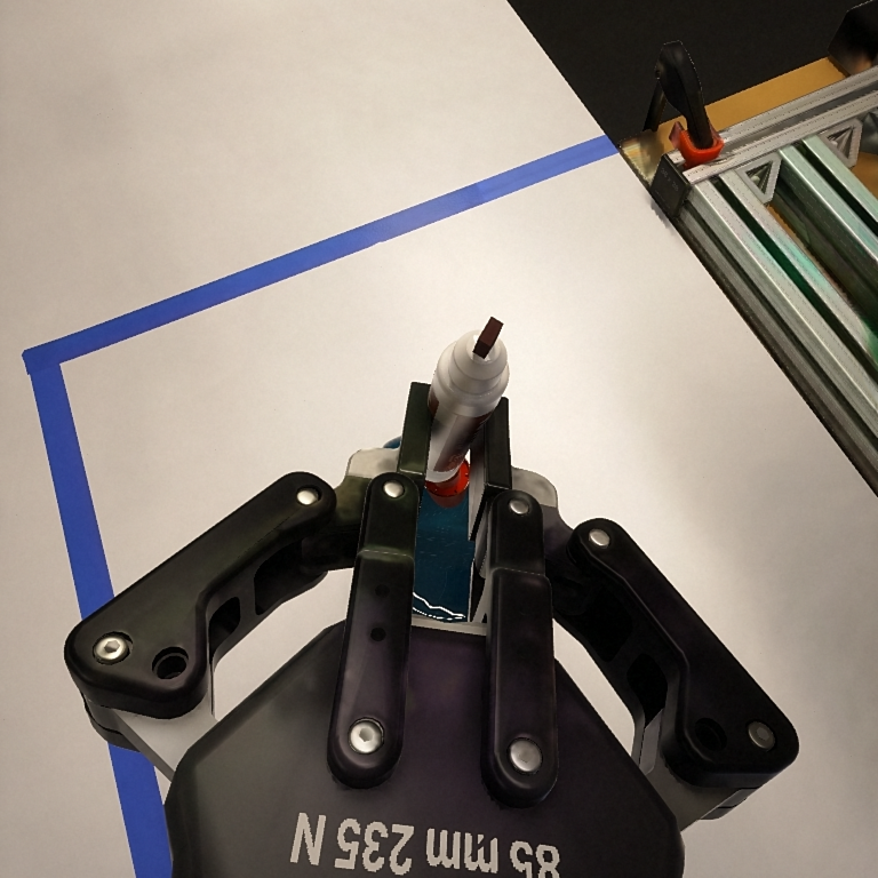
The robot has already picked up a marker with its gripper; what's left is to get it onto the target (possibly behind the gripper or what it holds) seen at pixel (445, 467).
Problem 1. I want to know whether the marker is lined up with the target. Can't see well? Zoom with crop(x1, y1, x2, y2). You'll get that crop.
crop(360, 390, 480, 510)
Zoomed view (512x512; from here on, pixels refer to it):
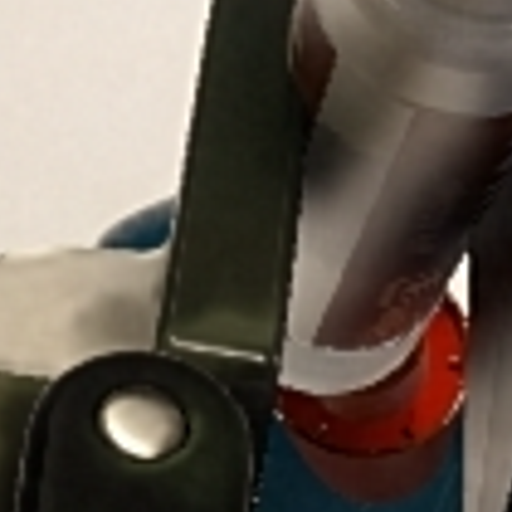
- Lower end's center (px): (323, 290)
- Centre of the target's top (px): (363, 333)
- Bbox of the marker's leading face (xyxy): [218, 188, 428, 394]
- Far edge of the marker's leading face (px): (311, 189)
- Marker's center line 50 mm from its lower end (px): (395, 125)
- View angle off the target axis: 20°
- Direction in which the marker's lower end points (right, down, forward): [-0.10, 0.25, 0.96]
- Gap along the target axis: 2.1 mm
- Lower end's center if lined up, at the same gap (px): (362, 324)
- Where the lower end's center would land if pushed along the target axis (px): (325, 299)

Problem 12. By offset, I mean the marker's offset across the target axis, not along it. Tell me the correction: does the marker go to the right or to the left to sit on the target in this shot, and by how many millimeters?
To the right, 2.9 millimeters

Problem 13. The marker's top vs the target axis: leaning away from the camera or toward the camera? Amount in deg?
Toward, 9°

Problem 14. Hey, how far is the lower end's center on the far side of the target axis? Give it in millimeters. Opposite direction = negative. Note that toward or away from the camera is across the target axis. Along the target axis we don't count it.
3.6

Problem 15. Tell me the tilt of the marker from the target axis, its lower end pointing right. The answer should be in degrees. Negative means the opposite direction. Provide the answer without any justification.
-8
